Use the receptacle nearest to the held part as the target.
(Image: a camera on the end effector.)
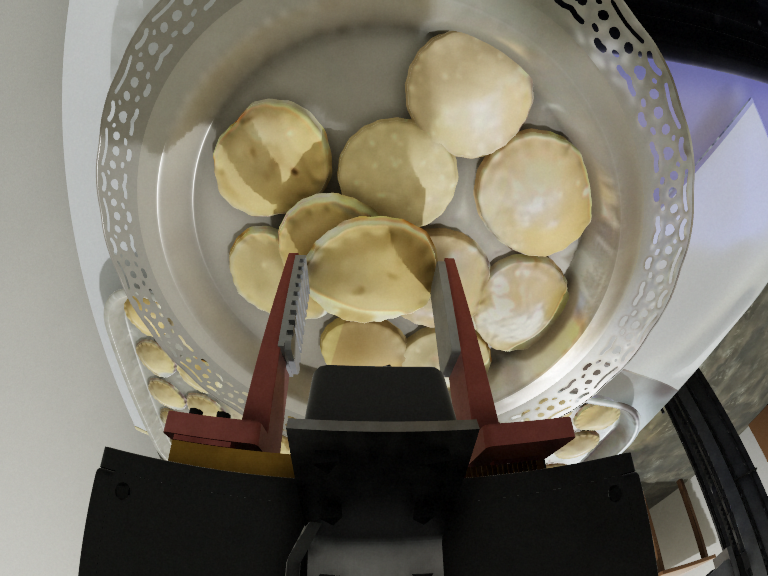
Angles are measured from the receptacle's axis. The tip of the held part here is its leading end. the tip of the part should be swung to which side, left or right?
right
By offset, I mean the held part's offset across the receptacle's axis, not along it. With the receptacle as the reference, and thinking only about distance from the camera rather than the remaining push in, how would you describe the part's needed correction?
Closer to the camera
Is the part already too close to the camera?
No
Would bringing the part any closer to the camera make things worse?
No
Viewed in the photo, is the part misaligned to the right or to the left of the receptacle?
Right
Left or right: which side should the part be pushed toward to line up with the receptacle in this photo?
left
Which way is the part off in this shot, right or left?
It's off to the right.
